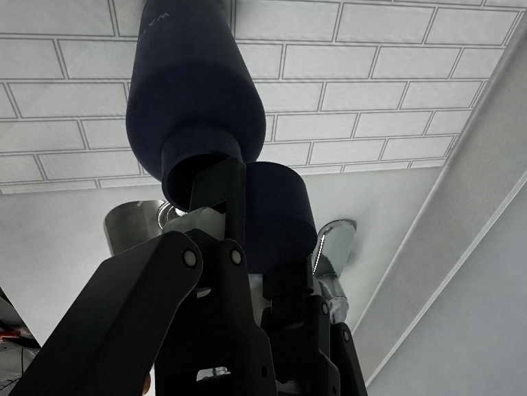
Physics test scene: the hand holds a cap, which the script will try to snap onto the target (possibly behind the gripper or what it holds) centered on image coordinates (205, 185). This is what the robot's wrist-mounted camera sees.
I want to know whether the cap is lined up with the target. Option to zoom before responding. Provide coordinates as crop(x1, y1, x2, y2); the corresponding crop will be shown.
crop(80, 0, 380, 300)
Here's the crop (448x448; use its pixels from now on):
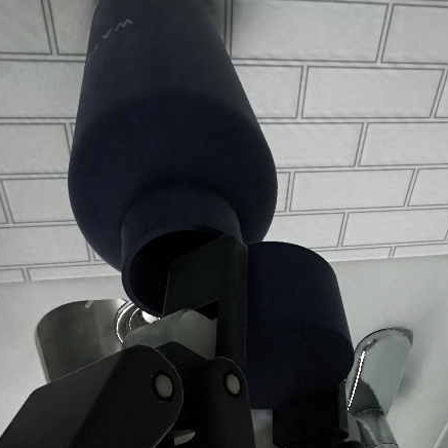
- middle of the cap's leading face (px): [264, 293]
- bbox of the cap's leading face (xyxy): [190, 239, 337, 336]
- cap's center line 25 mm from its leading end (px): [273, 367]
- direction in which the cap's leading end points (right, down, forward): [-0.10, -0.76, 0.64]
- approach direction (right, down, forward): [-0.20, -0.66, 0.72]
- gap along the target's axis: 8.1 mm
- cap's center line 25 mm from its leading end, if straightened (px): [283, 358]
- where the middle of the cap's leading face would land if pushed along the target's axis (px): [259, 275]
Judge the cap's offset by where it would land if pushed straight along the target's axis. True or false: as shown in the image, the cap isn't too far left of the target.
True
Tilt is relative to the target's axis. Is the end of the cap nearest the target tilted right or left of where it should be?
right
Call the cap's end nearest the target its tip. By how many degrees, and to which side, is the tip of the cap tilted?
6° to the right
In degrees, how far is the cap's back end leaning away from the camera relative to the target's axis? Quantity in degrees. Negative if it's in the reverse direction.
7
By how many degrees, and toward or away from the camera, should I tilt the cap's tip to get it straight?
7 degrees, away from the camera.
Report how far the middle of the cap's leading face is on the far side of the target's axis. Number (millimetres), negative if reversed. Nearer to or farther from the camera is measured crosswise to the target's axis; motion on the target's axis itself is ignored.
5.2
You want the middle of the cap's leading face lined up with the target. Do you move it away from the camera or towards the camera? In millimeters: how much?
towards, 5.2 mm
